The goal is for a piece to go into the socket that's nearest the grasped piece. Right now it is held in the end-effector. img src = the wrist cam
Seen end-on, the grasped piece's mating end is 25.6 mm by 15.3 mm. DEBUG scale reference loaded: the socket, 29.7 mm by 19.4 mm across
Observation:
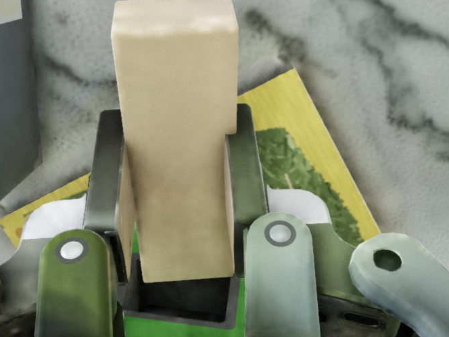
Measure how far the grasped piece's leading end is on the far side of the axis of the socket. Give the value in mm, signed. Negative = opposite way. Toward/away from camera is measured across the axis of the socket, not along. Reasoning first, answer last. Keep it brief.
Leading end at (187, 259), socket at (178, 288)
Gap along the axis ≈ 10.0 mm
Pushed straight in, it lands at (187, 283)
Its miss has a component of 5.6 px away from the camera
Scale that way ≈ 2.7 px/mm
Offset = 5.6 / 2.7 = 2.1 mm
Answer: +2.1
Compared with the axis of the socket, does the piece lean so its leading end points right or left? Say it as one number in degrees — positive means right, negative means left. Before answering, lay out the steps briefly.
Leading end at (187, 259)
50 mm back along its center line: (174, 115)
If it were straight, that would be at (188, 112)
The difference has a component of 13.7 px left
At about 4.36 px/mm, that's 13.7 / 4.36 = 3.1 mm
Its rear end leans asin(3.1 / 50) = 4° that way, so its leading end points right
Answer: +4
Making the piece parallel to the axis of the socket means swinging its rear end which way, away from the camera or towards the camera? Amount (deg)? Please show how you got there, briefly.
Leading end at (187, 259)
50 mm back along its center line: (174, 115)
If it were straight, that would be at (188, 112)
The difference has a component of 2.3 px towards the camera
At about 2.41 px/mm, that's 2.3 / 2.41 = 1.0 mm
Its rear end leans asin(1.0 / 50) = 1° that way, so its leading end points away from the camera
Answer: away, 1 degree
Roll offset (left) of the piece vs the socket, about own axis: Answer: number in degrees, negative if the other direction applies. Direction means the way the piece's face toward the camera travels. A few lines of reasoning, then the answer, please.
Across its leading end, its midline runs from (143, 263) to (231, 256)
Matched to the socket, that would run from (144, 256) to (231, 263)
So it's rolled about 12° right
Answer: -12
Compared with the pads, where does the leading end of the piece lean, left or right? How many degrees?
right, 1 degree
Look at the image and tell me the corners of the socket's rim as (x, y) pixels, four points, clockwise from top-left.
(136, 257), (232, 270), (224, 323), (119, 309)
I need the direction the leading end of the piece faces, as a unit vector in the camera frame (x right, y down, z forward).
[0.03, 0.78, 0.63]
